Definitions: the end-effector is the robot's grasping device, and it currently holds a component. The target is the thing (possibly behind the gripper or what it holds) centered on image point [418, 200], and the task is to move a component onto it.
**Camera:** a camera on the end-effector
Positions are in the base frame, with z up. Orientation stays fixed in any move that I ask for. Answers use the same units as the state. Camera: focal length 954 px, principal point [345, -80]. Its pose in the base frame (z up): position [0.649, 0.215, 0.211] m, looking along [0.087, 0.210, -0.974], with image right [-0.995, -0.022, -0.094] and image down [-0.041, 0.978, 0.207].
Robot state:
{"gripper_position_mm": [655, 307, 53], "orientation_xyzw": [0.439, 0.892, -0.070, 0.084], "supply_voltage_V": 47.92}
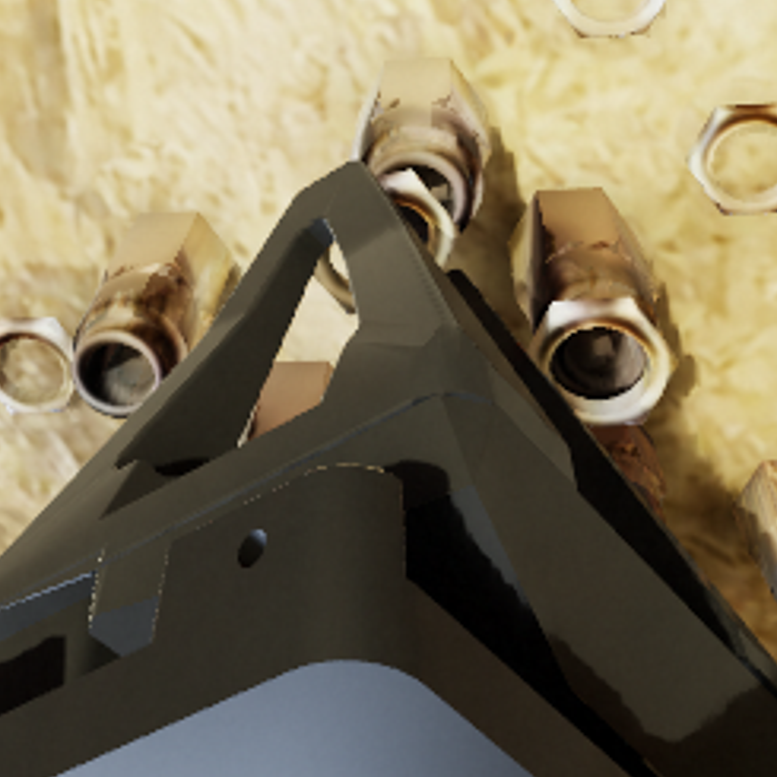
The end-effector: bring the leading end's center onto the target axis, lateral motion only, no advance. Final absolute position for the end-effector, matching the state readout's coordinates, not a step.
[648, 304, 53]

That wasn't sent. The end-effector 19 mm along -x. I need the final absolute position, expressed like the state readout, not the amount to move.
[636, 307, 53]

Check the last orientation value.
[0.439, 0.892, -0.070, 0.084]
